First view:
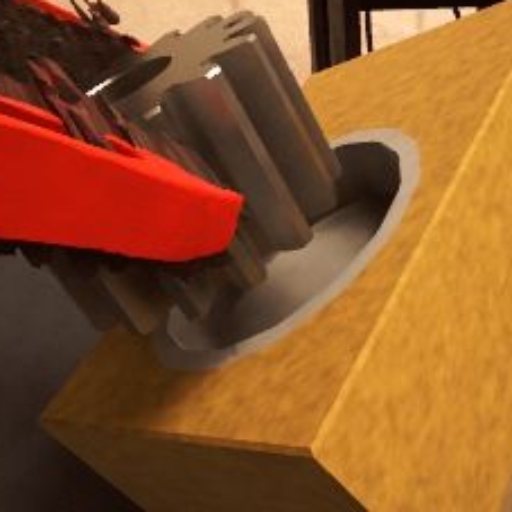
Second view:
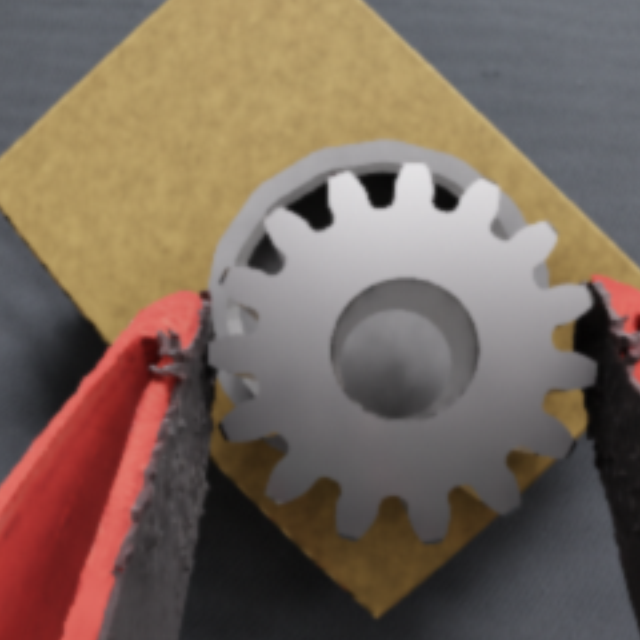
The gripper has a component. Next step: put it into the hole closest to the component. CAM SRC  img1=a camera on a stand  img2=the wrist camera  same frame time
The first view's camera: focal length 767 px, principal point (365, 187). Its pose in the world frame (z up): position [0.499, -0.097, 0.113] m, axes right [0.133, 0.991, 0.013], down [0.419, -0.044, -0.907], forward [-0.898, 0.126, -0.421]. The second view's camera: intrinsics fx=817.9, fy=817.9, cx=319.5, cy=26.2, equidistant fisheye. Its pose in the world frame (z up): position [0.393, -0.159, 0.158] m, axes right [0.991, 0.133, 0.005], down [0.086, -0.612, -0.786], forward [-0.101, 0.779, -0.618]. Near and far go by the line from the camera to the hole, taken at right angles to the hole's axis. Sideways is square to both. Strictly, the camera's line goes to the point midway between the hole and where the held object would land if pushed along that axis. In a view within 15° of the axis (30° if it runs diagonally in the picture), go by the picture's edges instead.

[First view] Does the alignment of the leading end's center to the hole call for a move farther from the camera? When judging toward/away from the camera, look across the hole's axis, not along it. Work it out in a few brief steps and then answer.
Leading end at (214, 234), hole at (280, 236)
Gap along the axis ≈ 7.7 mm
Pushed straight in, it lands at (246, 269)
Its miss has a component of 2.3 px closer to the camera
Scale that way ≈ 2.62 px/mm
Offset = 2.3 / 2.62 = 0.9 mm
Answer: yes
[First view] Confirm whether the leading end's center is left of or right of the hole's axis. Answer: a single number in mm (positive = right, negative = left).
-7.2
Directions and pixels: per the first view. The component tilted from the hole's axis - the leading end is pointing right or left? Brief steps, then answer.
Leading end at (214, 234)
20 mm back along its center line: (142, 120)
If it were straight, that would be at (121, 133)
The difference has a component of 23.9 px right
At about 7.42 px/mm, that's 23.9 / 7.42 = 3.2 mm
Its tail end leans asin(3.2 / 20) = 9° that way, so its leading end points left
Answer: left
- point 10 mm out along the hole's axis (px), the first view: (240, 190)
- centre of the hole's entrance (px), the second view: (378, 312)
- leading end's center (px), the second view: (395, 364)
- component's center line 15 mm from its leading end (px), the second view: (400, 356)
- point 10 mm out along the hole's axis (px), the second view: (377, 315)
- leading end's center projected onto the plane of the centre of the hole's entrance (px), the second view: (394, 358)
